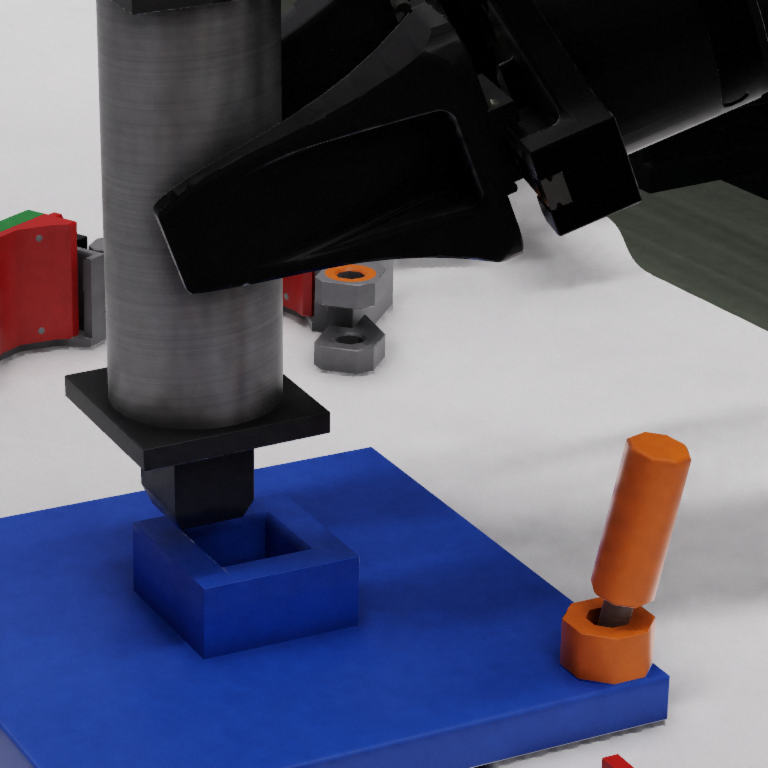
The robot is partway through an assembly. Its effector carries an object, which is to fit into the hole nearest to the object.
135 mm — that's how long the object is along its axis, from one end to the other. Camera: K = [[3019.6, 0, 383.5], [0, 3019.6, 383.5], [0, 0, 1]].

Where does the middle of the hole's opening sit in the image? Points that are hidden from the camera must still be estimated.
(245, 538)
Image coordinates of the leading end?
(197, 510)
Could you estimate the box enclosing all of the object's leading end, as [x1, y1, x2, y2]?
[149, 489, 247, 532]
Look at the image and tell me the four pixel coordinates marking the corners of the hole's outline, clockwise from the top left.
(181, 529), (266, 511), (309, 548), (222, 566)
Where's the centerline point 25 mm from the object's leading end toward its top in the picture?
(196, 412)
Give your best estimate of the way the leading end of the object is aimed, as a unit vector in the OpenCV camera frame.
[-0.01, 0.92, 0.40]
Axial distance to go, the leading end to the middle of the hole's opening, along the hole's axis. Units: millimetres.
8 mm
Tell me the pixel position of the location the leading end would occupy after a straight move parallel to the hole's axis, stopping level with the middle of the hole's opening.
(197, 540)
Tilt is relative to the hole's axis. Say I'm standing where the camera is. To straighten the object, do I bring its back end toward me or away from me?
Away
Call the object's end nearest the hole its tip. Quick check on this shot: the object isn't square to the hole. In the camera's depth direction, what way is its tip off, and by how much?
Away from the camera, 1.6°
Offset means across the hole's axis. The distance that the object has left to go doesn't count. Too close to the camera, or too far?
Too close.
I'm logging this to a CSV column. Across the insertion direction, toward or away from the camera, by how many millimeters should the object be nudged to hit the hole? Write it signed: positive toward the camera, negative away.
-1
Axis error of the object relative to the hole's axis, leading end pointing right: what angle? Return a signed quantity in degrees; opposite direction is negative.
+0.8
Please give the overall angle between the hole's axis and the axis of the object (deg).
1.8
